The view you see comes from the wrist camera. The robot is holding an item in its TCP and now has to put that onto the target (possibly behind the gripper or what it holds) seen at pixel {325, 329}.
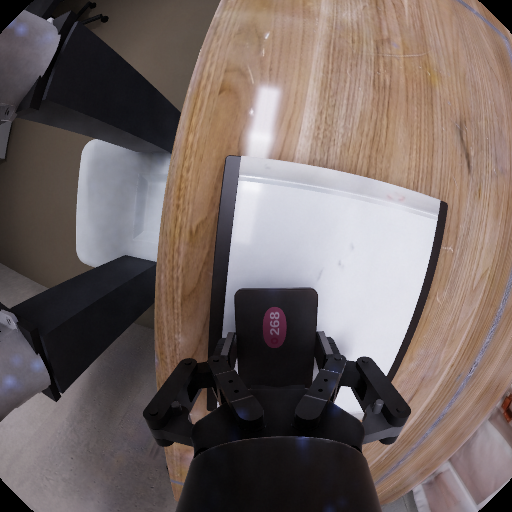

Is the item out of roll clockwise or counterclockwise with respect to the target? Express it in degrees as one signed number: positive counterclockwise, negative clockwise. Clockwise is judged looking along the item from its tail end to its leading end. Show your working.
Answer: Across its leading end, its midline runs from (237, 342) to (314, 341)
Matched to the target, that would run from (237, 337) to (313, 346)
So it's rolled about 9° counterclockwise
=> 9

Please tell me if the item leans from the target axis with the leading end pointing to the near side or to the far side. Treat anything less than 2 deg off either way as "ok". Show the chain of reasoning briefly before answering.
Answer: If it were straight, the item would be seen about 34° from end-on
It's seen about 27° from end-on
Its tail end leans 34 - 27 = 7° to the near side, so its leading end points to the far side
=> far side

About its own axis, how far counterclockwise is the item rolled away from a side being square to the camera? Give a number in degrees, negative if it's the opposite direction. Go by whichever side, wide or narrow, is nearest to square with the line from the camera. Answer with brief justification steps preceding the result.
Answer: Across its leading end, its midline runs from (237, 342) to (314, 341)
Square to the camera, that would run from (237, 344) to (314, 340)
So it's rolled about 3° clockwise
=> -3

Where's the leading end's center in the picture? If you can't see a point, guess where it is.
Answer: (276, 342)

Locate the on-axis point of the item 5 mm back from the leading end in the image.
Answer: (276, 345)

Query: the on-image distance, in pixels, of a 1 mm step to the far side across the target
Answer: 0.9

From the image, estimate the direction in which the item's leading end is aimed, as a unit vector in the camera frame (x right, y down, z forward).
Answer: [0.06, -0.10, 0.99]

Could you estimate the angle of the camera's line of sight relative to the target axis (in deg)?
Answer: 34

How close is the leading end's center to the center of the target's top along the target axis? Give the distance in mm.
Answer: 20.1 mm

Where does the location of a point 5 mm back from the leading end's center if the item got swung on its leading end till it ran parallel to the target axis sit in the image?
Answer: (276, 346)

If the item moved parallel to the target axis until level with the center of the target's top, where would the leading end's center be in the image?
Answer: (275, 330)
